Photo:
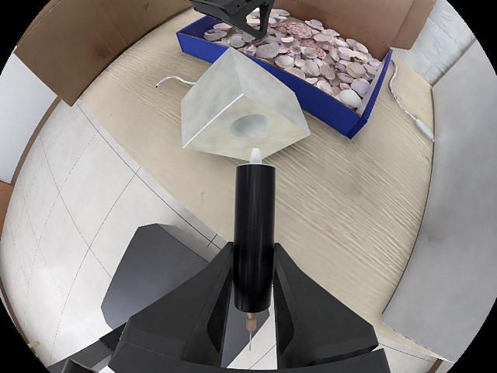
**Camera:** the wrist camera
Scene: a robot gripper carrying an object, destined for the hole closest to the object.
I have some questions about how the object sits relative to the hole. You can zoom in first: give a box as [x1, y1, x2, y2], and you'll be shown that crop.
[160, 40, 400, 280]
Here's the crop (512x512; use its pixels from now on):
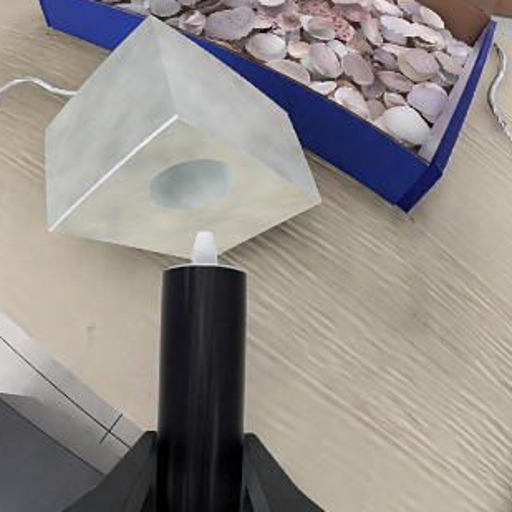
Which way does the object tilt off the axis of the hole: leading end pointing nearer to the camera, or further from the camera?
Nearer
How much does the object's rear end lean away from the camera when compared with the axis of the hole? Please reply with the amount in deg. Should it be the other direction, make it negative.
7
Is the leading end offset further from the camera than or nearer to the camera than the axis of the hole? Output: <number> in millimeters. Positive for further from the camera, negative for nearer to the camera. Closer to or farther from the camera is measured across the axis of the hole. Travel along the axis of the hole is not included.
0.4
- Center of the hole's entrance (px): (192, 186)
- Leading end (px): (204, 233)
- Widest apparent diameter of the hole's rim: 89 px
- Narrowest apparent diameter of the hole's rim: 46 px
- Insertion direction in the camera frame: [-0.19, -0.95, 0.24]
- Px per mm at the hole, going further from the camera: 1.7
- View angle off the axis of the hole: 58 degrees
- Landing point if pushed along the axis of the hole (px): (193, 186)
